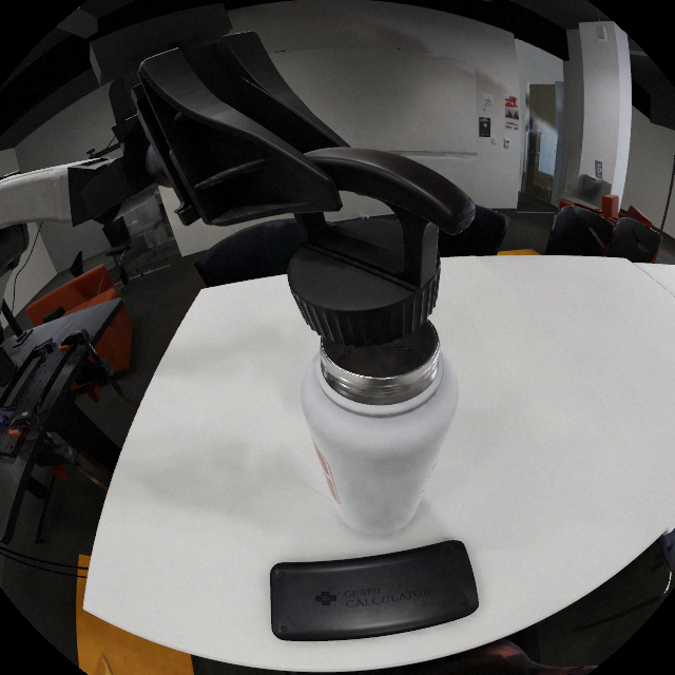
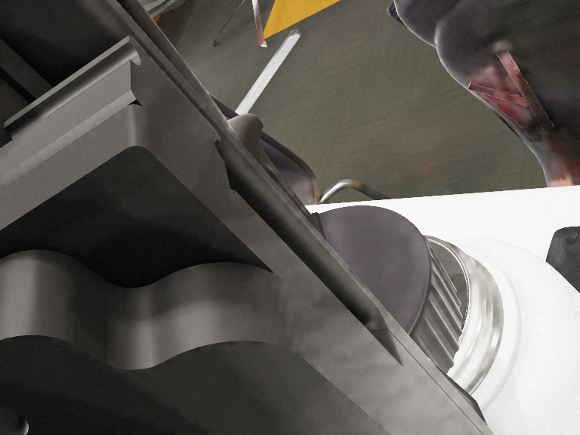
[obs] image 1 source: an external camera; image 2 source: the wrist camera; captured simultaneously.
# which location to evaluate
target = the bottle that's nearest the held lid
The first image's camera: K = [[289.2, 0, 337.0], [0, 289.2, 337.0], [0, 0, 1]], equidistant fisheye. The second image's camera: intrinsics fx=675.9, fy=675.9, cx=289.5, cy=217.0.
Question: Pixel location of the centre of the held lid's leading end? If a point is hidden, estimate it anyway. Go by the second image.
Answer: [350, 343]
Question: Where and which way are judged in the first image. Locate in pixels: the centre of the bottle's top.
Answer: [379, 334]
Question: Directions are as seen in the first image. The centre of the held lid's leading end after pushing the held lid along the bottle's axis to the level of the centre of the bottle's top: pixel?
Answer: [369, 316]
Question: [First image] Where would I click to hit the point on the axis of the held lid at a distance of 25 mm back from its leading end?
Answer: [360, 249]
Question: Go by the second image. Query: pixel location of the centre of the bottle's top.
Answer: [389, 314]
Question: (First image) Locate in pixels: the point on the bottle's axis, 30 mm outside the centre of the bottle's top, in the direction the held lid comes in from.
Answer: [378, 278]
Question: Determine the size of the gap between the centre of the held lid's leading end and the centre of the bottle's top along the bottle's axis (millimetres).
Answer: 15.0
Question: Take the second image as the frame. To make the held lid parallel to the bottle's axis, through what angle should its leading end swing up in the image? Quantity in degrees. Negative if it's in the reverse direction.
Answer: +12
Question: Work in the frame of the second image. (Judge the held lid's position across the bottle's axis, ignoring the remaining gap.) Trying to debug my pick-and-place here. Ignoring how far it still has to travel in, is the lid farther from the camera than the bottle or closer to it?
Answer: Closer
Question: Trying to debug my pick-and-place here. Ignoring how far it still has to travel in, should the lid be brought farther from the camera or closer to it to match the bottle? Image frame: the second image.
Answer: Farther
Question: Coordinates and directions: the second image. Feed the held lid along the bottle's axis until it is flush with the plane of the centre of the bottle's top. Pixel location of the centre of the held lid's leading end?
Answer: [380, 362]
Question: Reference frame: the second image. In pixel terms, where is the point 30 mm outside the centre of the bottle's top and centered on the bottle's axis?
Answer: [328, 271]
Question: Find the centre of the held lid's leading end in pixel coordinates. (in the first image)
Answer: [367, 291]
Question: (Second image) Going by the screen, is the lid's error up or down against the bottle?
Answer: The error is down on the screen.
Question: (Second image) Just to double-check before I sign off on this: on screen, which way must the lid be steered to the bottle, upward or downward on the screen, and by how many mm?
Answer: Upward, 13.9 mm
